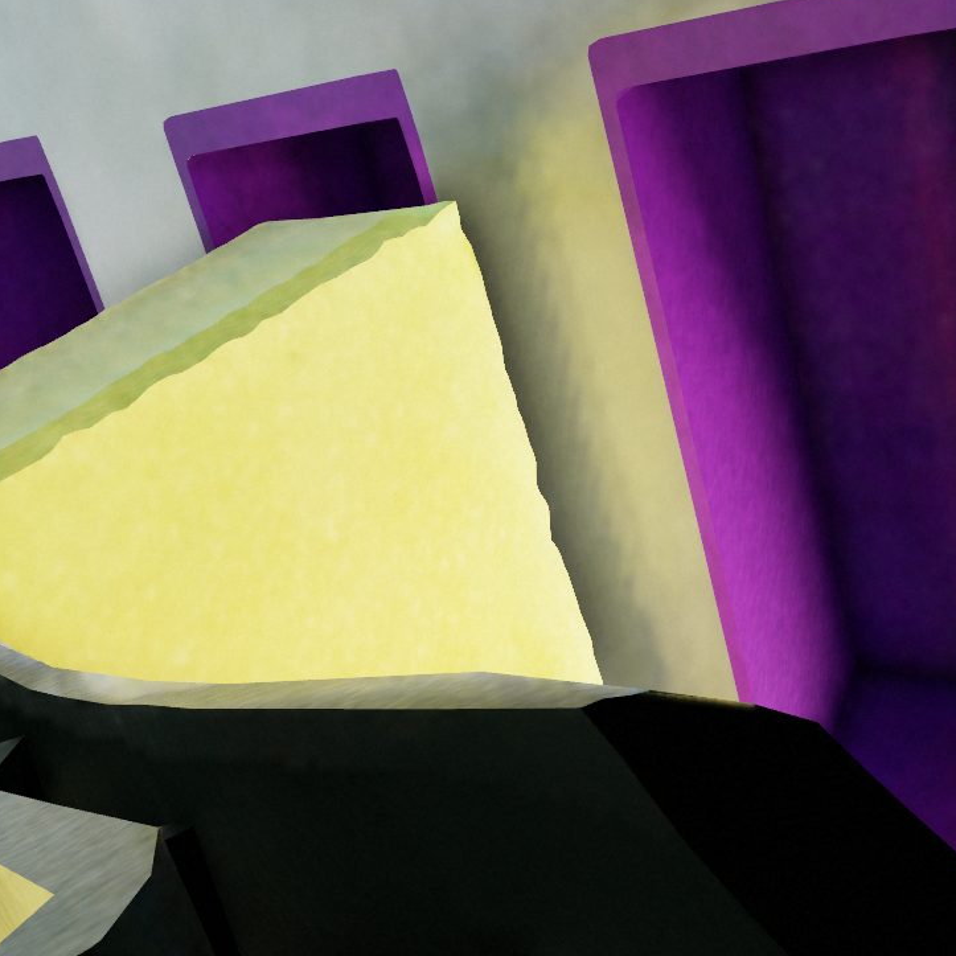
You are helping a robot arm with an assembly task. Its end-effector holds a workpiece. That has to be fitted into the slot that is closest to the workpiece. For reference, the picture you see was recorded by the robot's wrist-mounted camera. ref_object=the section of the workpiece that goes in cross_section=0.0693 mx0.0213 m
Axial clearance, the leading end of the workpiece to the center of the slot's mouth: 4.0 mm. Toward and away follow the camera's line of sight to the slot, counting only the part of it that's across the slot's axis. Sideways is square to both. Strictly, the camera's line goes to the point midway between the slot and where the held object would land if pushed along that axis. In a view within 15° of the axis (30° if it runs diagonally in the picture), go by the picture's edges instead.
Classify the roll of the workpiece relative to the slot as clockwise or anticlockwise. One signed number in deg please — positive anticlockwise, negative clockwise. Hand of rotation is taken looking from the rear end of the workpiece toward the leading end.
1

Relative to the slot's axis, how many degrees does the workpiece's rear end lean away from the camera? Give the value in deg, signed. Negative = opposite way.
9

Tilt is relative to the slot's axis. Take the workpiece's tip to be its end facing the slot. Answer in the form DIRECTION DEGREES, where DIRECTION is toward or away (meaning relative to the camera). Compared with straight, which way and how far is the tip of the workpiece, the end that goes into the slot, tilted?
toward 9

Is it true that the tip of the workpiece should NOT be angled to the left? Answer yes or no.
no

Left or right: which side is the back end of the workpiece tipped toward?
Left

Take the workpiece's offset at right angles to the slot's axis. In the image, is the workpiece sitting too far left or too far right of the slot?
Right

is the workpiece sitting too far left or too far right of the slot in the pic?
too far right
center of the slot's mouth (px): (403,508)
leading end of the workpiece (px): (483,578)
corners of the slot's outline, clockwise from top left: (182,152), (404,116), (609,838), (402,798)
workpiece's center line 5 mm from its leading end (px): (447,613)
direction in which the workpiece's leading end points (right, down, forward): [0.65, -0.42, 0.63]
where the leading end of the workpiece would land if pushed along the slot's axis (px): (503,552)
